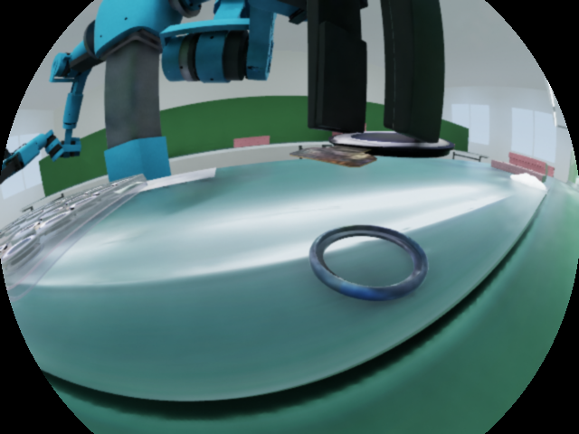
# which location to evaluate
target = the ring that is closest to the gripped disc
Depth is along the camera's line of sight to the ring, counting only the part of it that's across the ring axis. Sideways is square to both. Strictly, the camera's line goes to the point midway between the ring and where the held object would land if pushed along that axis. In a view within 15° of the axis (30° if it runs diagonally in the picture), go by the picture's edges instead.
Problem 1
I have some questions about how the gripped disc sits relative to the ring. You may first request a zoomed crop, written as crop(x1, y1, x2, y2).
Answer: crop(220, 30, 560, 370)
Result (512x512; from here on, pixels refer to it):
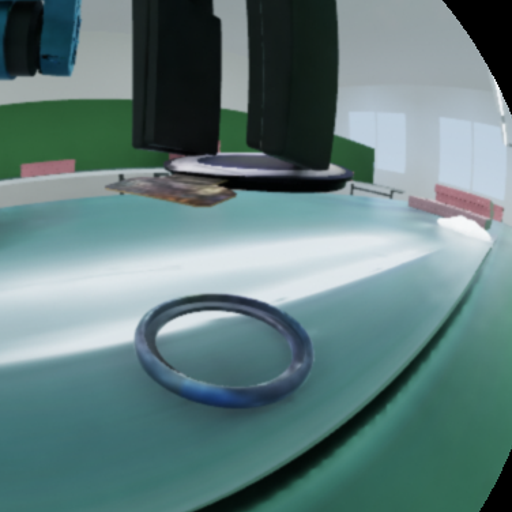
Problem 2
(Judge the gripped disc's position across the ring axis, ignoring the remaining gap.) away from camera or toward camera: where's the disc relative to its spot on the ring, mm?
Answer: toward camera, 4.1 mm
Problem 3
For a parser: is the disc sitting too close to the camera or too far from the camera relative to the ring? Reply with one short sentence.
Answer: It is too close to the camera.
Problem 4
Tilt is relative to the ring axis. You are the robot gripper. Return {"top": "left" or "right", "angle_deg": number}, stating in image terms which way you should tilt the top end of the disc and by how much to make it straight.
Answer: {"top": "right", "angle_deg": 2}
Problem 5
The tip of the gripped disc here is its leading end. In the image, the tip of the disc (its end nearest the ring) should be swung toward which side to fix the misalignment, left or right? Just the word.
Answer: left
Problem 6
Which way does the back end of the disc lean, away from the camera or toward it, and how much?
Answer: Toward the camera, 7 degrees.
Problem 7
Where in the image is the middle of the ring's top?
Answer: (227, 330)
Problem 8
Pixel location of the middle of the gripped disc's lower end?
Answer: (242, 176)
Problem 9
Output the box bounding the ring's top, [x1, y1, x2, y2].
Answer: [134, 292, 314, 394]
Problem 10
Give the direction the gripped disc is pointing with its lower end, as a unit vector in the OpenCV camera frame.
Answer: [0.14, 0.87, 0.47]
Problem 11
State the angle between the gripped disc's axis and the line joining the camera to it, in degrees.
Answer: 81
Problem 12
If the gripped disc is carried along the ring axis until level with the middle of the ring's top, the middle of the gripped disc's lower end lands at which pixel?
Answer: (227, 338)
